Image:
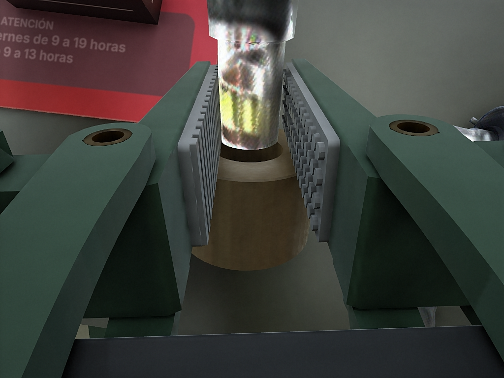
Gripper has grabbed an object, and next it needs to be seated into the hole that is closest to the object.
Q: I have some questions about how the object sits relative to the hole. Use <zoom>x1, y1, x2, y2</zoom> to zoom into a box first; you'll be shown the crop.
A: <zoom>110, 0, 360, 250</zoom>
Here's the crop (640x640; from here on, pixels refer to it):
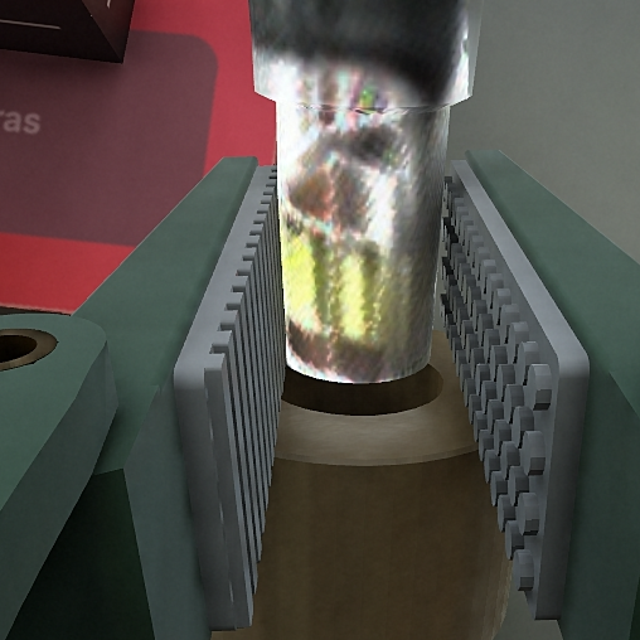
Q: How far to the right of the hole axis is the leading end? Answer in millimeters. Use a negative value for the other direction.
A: 0
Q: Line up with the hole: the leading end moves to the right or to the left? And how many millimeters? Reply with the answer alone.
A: 0 mm
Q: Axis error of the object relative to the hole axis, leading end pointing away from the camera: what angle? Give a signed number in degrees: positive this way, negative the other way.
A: 1
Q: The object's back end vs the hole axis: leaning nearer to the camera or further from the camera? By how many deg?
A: 1° nearer
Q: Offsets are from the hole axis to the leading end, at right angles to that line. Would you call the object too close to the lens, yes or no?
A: Yes
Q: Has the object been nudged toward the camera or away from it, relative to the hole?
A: Toward it
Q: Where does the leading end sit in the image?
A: [355, 353]
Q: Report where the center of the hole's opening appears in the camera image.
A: [352, 376]
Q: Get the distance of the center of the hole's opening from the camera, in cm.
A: 12.9 cm
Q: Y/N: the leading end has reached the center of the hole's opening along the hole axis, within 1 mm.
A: No
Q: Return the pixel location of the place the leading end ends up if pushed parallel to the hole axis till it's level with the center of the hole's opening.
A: [354, 394]
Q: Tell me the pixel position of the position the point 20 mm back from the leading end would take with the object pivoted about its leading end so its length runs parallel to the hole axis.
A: [360, 201]
